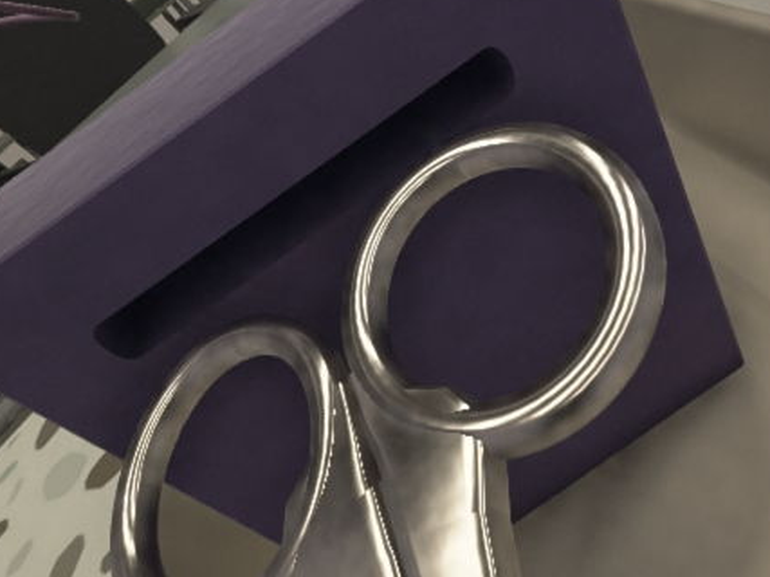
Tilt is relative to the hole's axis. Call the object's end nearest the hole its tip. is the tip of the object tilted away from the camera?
no

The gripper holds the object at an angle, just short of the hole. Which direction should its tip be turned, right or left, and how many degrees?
Right, 2 degrees

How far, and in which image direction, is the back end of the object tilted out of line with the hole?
2° to the right

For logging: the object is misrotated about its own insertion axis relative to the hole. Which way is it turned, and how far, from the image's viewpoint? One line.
counterclockwise 7 degrees

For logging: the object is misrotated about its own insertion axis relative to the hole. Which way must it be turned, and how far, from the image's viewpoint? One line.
clockwise 7 degrees

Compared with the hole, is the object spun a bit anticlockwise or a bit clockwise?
anticlockwise
